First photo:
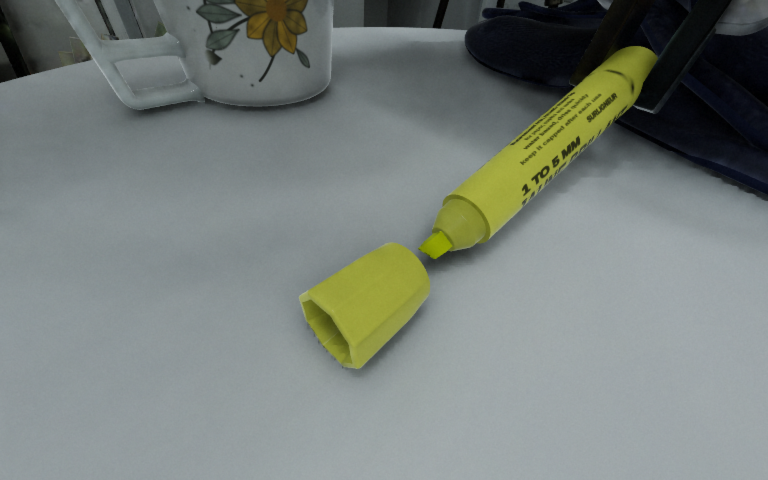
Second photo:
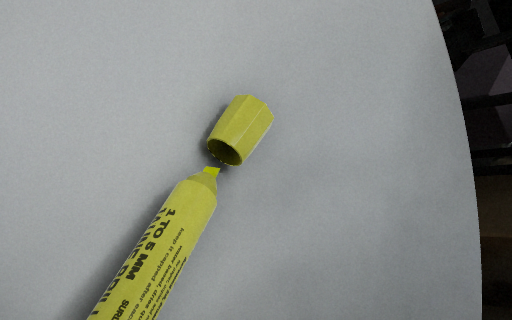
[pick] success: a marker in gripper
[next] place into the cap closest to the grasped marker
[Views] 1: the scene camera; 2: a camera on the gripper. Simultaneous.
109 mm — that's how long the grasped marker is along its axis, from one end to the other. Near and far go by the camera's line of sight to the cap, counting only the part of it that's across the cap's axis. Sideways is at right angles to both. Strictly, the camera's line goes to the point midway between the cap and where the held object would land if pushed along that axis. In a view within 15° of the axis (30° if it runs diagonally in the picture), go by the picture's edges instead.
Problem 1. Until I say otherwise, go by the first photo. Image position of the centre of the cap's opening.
(404, 271)
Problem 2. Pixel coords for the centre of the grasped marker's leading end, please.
(422, 254)
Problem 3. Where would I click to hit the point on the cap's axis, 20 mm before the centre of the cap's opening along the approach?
(452, 234)
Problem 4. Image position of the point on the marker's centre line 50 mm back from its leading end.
(536, 153)
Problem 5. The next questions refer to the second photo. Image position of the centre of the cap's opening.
(223, 152)
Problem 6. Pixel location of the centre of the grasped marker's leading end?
(215, 166)
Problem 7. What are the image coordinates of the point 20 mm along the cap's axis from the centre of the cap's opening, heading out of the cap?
(195, 192)
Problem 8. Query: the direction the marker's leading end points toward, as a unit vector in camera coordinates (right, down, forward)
[0.34, -0.65, 0.67]
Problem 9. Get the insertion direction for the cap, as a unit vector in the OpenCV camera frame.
[0.49, -0.73, 0.48]
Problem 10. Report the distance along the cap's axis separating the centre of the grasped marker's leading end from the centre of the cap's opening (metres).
0.0072 m
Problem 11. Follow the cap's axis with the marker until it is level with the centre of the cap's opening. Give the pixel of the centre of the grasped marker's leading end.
(225, 152)
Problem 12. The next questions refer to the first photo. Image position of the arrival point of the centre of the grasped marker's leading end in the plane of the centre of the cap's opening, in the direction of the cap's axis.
(403, 269)
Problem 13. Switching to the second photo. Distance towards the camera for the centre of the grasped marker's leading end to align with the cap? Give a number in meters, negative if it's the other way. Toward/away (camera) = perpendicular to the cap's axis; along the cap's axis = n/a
-0.0005
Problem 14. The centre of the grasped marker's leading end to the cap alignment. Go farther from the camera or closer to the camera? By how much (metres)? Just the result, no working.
Farther, 0.0005 m
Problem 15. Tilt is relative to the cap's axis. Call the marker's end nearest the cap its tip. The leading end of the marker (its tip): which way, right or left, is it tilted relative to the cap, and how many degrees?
Left, 4°
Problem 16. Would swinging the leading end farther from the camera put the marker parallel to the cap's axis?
No
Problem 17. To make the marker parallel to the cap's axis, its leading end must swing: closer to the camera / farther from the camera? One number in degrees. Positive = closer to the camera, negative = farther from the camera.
14
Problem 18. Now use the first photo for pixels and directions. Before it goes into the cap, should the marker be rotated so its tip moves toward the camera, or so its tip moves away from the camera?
It should be rotated so its tip moves toward the camera.
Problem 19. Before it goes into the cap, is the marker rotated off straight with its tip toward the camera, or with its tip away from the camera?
It's rotated with its tip away from the camera.
